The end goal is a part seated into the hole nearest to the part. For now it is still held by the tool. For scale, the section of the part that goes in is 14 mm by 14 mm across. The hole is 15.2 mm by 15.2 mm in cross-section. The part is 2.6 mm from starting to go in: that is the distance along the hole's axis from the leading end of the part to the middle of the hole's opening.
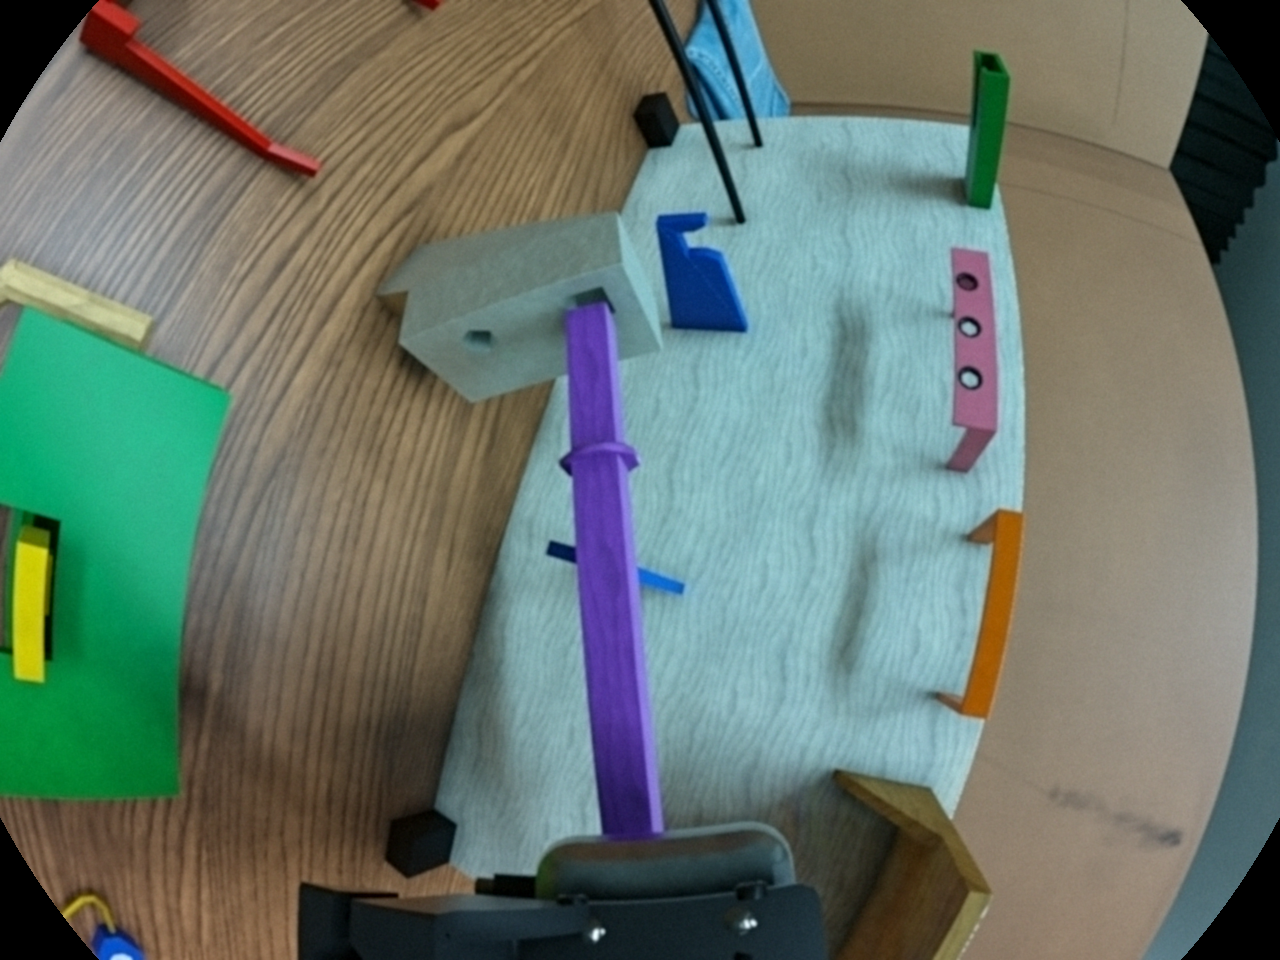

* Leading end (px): (590, 317)
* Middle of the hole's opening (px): (589, 305)
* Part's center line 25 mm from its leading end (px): (594, 377)
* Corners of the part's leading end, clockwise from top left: (565, 310), (605, 301), (614, 325), (577, 333)
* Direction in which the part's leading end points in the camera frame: [-0.09, -0.94, 0.34]
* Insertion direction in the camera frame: [-0.10, -0.93, 0.36]
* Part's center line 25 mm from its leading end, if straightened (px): (594, 376)
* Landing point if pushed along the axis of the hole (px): (590, 312)
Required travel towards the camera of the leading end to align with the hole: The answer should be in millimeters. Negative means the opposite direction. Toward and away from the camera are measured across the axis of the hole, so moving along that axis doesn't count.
4
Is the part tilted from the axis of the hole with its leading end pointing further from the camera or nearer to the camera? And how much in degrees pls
1° nearer
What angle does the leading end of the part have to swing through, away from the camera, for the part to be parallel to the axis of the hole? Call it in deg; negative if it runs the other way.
1
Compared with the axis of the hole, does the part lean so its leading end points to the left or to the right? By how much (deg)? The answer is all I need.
0°
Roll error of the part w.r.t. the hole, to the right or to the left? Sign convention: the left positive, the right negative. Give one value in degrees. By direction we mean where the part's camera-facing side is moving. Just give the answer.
-6
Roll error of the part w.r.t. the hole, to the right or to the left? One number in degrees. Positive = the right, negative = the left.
6
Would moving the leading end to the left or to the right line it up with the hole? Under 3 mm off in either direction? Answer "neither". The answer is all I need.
neither
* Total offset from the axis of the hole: 4 mm
